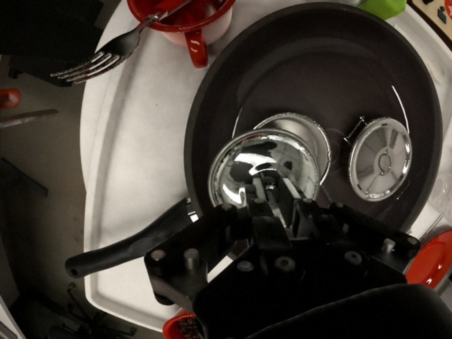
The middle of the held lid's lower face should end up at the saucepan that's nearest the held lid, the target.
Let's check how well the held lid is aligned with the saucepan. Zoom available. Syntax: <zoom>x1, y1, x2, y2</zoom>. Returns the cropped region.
<zoom>130, 69, 400, 339</zoom>
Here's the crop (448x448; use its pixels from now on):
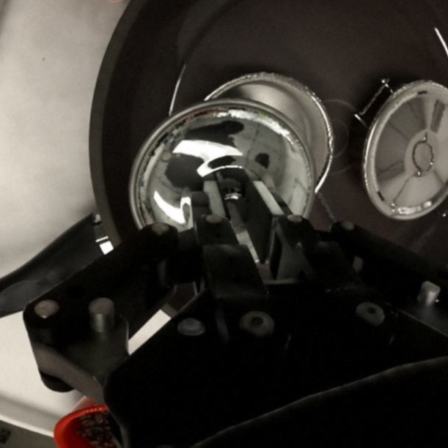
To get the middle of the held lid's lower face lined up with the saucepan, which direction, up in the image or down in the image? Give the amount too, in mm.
7.1 mm up
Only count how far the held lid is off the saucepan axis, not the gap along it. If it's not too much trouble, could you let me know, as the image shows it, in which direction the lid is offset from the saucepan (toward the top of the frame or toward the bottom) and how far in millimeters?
Toward the bottom of the frame, 7.1 mm
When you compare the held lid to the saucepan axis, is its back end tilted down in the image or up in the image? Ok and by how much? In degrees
2° down
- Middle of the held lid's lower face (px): (225, 192)
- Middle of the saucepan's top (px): (262, 153)
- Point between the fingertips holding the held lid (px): (230, 202)
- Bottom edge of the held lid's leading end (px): (218, 269)
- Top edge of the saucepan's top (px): (267, 71)
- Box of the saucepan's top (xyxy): [182, 73, 334, 225]
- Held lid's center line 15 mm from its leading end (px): (230, 205)
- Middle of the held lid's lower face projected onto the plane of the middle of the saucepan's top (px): (213, 164)
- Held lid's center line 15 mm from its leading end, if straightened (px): (231, 204)
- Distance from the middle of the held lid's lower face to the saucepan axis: 31.0 mm
